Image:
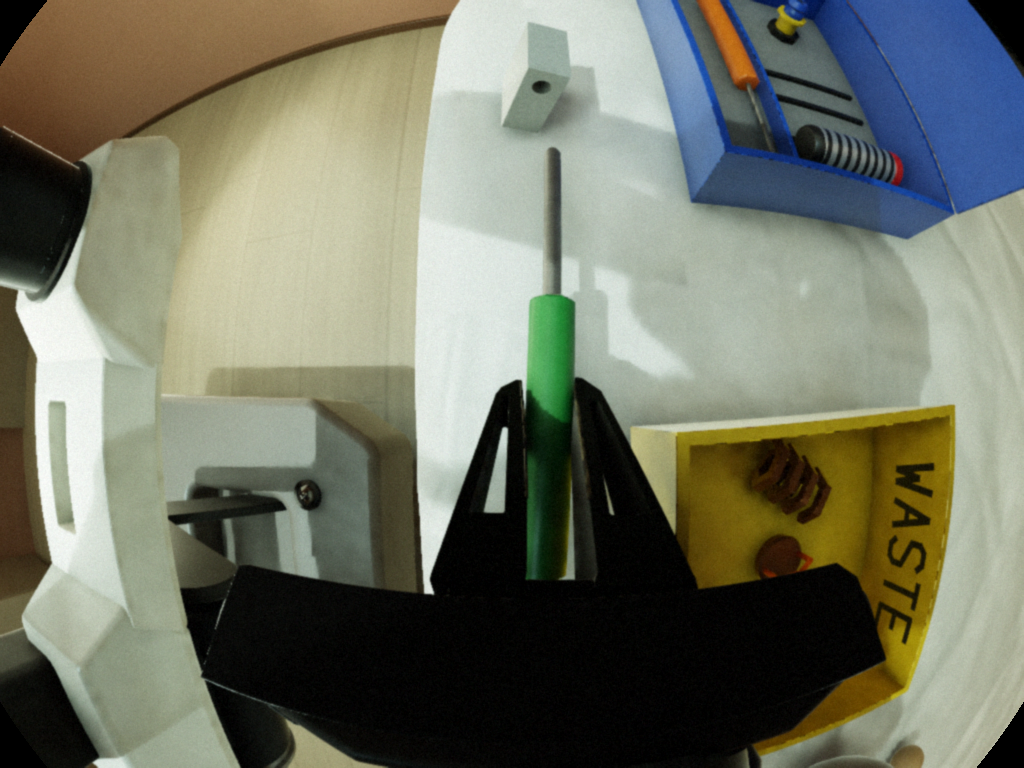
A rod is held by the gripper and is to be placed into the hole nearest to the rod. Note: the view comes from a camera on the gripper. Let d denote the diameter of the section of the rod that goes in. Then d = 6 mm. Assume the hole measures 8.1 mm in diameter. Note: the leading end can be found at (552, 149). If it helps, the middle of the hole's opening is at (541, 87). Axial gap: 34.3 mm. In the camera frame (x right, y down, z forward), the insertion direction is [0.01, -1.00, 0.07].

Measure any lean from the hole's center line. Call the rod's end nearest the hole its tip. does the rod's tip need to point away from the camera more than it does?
no
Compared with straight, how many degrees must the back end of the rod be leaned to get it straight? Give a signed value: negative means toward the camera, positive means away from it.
+3°
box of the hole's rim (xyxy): [531, 80, 551, 93]
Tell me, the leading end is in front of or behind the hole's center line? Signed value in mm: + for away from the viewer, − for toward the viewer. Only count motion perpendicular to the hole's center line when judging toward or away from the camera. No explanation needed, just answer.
0.0
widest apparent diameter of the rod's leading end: 15 px
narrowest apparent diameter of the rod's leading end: 9 px
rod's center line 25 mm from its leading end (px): (552, 204)
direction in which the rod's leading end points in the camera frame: [0.04, -0.99, 0.13]
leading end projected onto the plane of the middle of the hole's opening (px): (549, 87)
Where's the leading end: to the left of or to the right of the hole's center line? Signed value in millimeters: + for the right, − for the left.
3.3
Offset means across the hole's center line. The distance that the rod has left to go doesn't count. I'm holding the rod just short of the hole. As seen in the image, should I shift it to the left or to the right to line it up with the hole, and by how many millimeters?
To the left, 3.3 mm
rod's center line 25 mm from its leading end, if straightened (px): (554, 206)
